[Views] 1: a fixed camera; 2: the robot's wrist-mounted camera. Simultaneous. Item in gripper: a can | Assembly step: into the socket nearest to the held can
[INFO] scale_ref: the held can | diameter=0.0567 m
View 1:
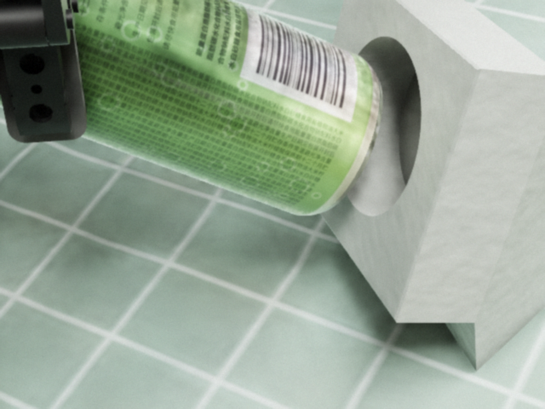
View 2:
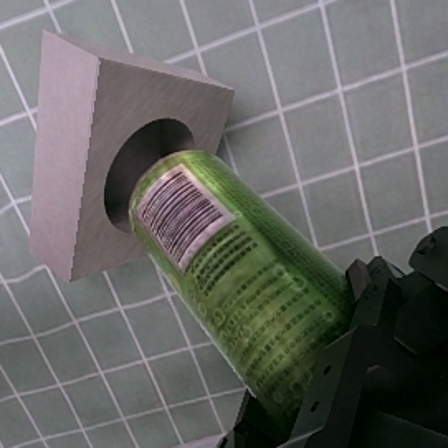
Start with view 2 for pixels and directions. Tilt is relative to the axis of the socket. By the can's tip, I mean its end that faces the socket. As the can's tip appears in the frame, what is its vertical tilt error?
Tip tilted up
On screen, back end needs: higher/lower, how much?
Higher, 12.1°
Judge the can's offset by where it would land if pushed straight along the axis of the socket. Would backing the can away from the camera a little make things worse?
Yes
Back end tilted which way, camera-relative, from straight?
Toward the camera.
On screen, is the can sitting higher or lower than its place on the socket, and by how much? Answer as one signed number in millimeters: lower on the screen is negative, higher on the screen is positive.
-1.4 mm
